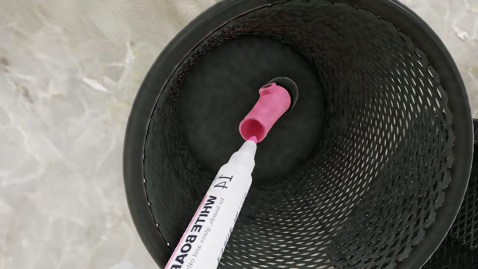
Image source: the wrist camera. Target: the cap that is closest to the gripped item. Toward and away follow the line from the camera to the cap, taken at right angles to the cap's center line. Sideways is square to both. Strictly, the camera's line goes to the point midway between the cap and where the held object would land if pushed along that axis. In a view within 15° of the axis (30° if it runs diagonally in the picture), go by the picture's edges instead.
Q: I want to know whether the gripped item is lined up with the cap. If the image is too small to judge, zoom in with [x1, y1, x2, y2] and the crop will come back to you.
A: [200, 90, 300, 190]
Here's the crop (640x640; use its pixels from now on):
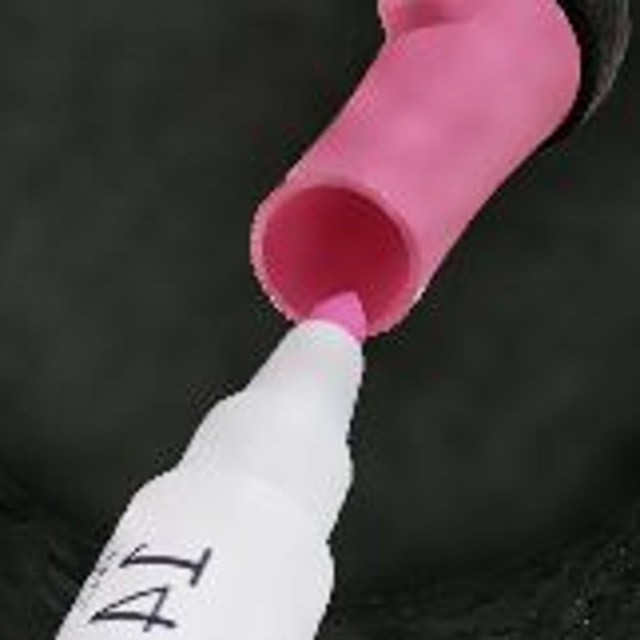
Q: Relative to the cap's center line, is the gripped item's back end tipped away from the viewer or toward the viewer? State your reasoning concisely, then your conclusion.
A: If it were straight, the gripped item would be seen about 31° from end-on
It's seen about 35° from end-on
Its back end leans 35 - 31 = 4° away from the viewer, so its leading end points toward the viewer
So: Away
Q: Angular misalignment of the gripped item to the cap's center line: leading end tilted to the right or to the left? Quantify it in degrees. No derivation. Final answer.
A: 6 degrees left
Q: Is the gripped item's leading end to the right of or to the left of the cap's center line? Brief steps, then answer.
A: Leading end at x=351, y=297, cap at x=335, y=258
Gap along the axis ≈ 2.9 mm
Pushed straight in, it lands at x=366, y=276
Its miss has a component of 35.9 px to the right
Scale that way ≈ 16.87 px/mm
Offset = 35.9 / 16.87 = 2.1 mm
So: Right
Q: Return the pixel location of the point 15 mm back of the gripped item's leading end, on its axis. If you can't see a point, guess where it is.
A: x=279, y=446
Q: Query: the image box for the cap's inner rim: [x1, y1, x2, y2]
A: [261, 184, 410, 327]
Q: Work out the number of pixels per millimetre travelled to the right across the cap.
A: 16.9
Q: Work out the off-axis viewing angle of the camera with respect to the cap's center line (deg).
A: 30
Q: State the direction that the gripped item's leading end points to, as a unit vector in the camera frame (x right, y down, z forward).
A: [0.29, -0.52, 0.81]
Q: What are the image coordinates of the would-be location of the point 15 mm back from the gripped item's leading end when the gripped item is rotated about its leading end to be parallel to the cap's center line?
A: x=265, y=417
